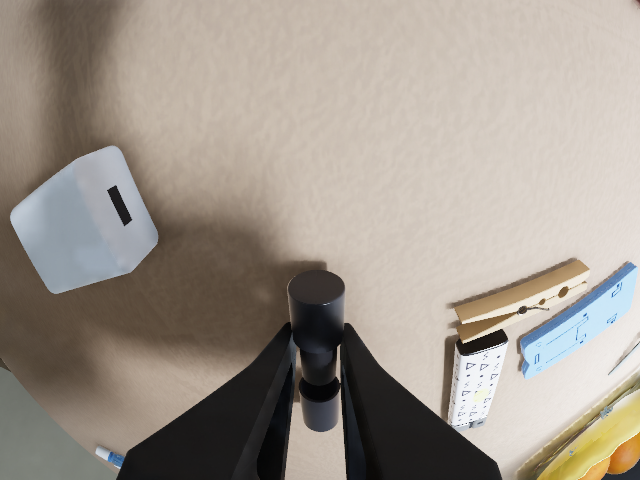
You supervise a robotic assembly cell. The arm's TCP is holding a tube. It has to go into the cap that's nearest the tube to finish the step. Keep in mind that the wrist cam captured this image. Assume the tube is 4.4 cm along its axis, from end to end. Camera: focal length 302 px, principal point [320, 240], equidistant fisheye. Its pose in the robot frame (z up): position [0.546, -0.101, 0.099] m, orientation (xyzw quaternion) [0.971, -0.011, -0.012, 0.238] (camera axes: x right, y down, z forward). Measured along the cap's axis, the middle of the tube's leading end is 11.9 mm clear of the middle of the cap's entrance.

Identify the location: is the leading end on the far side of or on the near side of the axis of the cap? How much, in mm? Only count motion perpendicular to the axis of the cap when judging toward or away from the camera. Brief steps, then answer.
Leading end at [319, 371], cap at [319, 385]
Gap along the axis ≈ 11.9 mm
Pushed straight in, it lands at [319, 388]
Its miss has a component of 2.9 px to the near side
Scale that way ≈ 1.88 px/mm
Offset = 2.9 / 1.88 = 1.5 mm
=> Near side, 1.5 mm

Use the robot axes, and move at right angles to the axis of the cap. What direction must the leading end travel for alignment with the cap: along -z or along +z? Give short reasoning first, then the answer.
Move right ≈ -0.2 mm, along [1.00, 0.00, -0.06]
Move to the far side ≈ 1.5 mm, along [-0.06, 0.00, -1.00]
z: -0.2 × -0.06 + 1.5 × -1.0 = -1.5 mm
=> -z

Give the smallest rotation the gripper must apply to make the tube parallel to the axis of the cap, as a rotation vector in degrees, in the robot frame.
[-1, 0, 1]

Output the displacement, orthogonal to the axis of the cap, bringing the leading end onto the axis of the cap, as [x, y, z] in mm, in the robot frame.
[-0.3, 0.0, -1.5]

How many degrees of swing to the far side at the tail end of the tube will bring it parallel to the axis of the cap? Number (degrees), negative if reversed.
1

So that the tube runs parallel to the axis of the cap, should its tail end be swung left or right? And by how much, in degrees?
Left, 1 degree

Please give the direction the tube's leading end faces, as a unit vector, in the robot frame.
[-0.01, -1.00, -0.02]
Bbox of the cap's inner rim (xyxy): [300, 371, 337, 400]
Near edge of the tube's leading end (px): [319, 385]
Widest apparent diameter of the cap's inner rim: 37 px
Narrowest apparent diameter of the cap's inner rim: 29 px
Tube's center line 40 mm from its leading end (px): [316, 294]
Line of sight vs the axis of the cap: 35 degrees
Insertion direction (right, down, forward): [0.03, 0.89, 0.46]
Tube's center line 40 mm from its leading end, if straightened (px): [315, 292]
